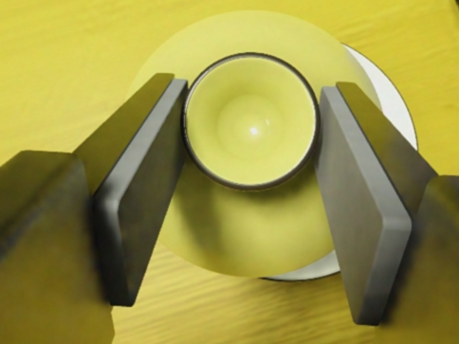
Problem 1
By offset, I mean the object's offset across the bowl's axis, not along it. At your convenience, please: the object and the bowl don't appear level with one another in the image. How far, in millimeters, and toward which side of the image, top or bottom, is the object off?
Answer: Toward the bottom, 5 mm
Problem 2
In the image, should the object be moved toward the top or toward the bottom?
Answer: Top
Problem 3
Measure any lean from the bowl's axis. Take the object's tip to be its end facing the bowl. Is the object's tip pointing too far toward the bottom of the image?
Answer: No
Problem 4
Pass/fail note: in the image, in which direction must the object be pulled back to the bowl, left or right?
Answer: Right
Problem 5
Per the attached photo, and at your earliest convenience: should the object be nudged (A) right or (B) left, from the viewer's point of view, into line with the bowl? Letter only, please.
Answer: A
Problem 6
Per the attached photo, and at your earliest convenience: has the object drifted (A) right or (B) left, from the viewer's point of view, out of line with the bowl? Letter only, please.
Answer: B
